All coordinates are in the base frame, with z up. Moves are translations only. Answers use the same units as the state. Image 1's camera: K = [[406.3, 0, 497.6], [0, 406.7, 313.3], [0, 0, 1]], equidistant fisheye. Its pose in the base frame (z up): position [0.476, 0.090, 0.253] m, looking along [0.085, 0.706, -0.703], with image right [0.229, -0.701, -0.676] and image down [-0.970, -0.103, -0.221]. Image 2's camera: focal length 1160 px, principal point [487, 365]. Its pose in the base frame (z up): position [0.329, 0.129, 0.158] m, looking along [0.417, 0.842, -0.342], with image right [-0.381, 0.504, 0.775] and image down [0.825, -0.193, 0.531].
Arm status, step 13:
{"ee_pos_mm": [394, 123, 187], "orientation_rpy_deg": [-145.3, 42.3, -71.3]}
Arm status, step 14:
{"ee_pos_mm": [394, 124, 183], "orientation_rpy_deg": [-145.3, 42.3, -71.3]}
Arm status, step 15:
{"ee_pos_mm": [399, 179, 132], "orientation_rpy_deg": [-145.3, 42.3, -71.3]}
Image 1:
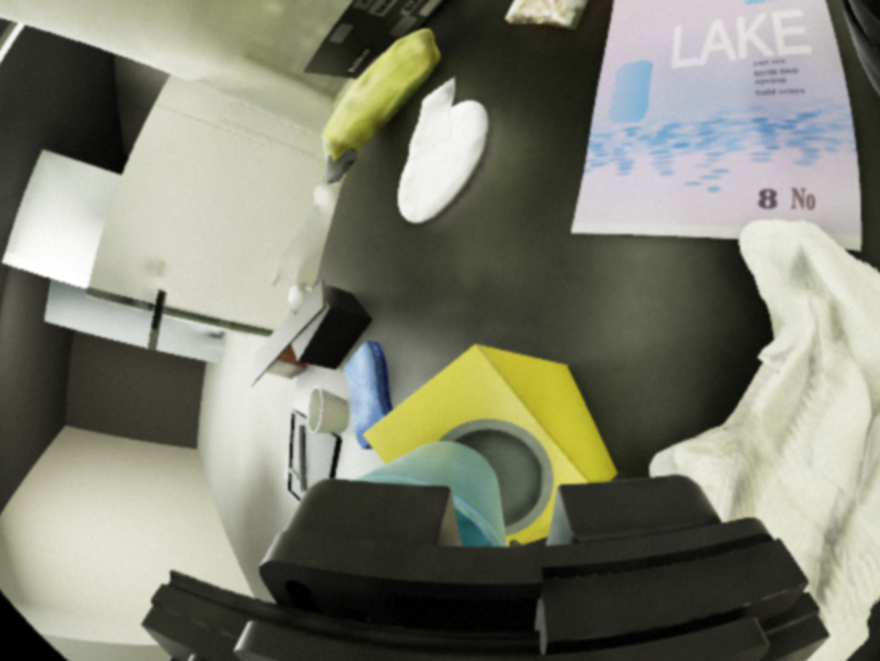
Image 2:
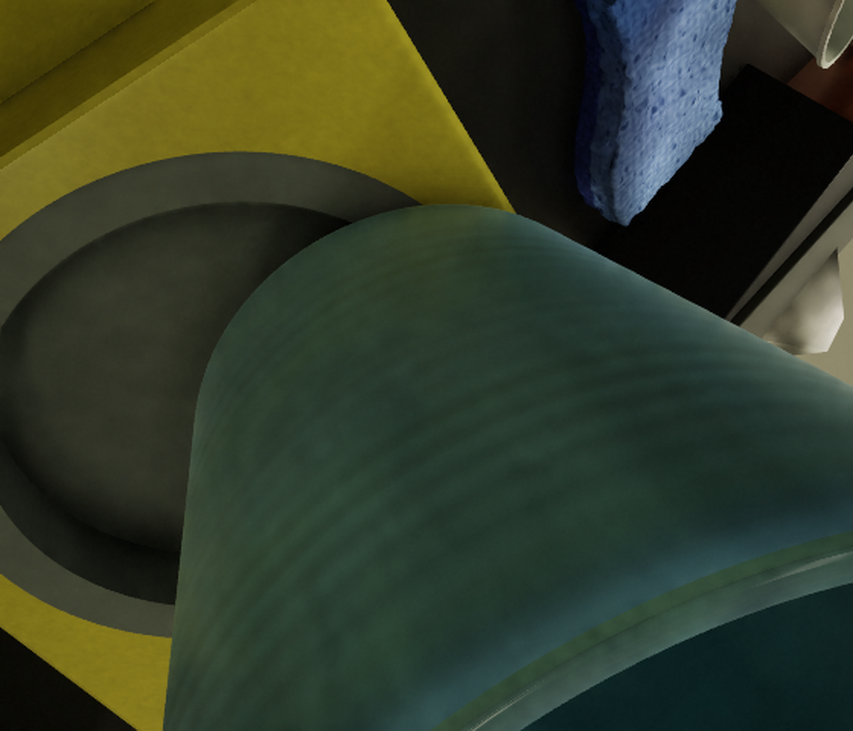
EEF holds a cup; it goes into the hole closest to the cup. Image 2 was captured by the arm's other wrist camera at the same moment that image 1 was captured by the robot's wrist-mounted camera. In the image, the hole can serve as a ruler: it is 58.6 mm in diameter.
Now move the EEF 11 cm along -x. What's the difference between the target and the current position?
[-110, 0, 0]
